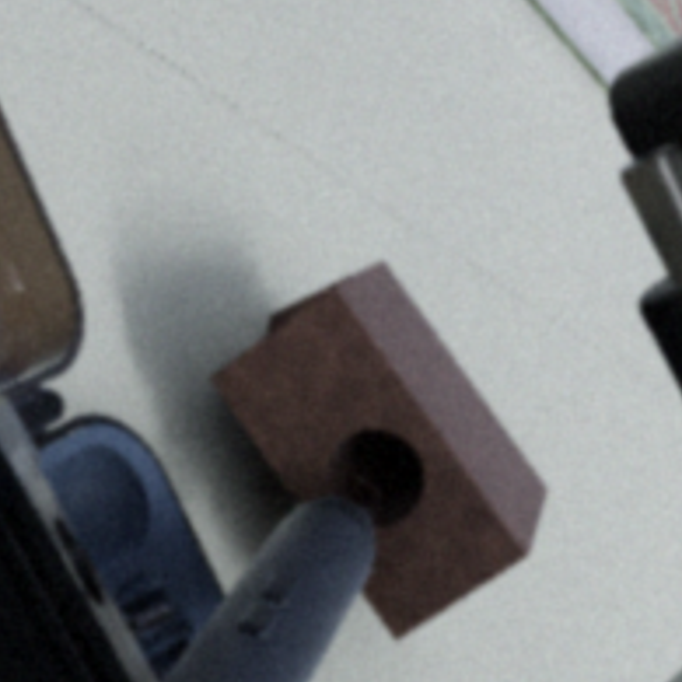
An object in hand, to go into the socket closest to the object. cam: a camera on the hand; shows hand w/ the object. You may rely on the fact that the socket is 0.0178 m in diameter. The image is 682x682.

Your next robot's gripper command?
Tilt the object's tail end 6.0° up in the image, pivoting on its leading end. Move the object 2.9 mm right and 3.4 mm up in the image. Then guide it straight in.
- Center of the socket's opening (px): [374, 478]
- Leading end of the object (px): [356, 499]
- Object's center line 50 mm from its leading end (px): [279, 619]
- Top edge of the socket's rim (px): [374, 428]
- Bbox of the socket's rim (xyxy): [326, 430, 424, 526]
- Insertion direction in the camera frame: [0.22, -0.11, 0.97]
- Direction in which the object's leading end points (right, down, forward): [0.25, -0.21, 0.95]
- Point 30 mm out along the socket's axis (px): [340, 523]
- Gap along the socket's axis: 1.9 mm
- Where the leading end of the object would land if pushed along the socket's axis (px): [358, 496]
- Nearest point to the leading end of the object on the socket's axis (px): [372, 481]
